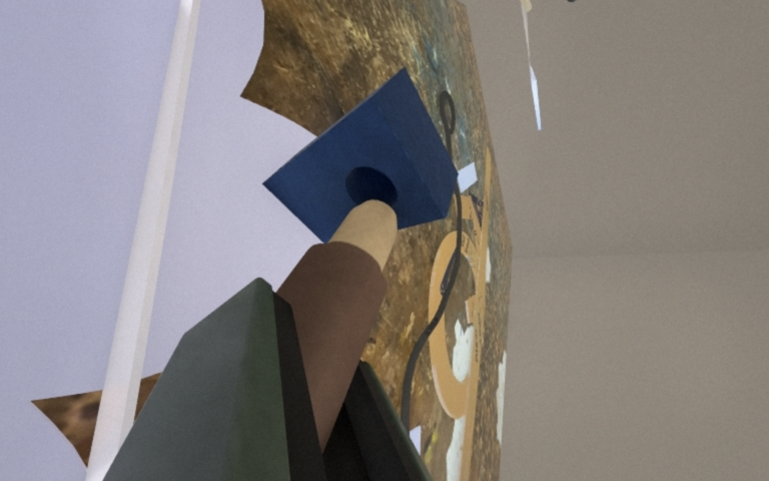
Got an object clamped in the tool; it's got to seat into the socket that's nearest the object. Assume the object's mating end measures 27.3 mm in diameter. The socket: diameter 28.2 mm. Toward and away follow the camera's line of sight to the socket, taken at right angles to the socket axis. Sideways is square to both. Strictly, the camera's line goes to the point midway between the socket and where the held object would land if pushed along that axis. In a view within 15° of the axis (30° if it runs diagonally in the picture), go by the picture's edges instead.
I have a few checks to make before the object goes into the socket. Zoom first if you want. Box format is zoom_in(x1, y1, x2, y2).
zoom_in(210, 120, 480, 390)
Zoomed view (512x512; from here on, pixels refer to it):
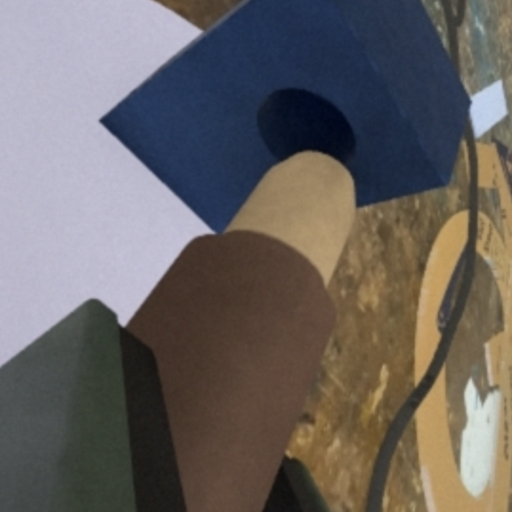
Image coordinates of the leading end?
(321, 177)
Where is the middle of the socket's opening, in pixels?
(305, 136)
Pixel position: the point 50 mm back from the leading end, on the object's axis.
(222, 356)
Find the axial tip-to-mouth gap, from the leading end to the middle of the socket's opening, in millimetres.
10.5 mm
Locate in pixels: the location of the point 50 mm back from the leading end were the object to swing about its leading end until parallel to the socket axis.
(224, 355)
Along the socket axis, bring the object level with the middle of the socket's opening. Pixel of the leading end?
(336, 151)
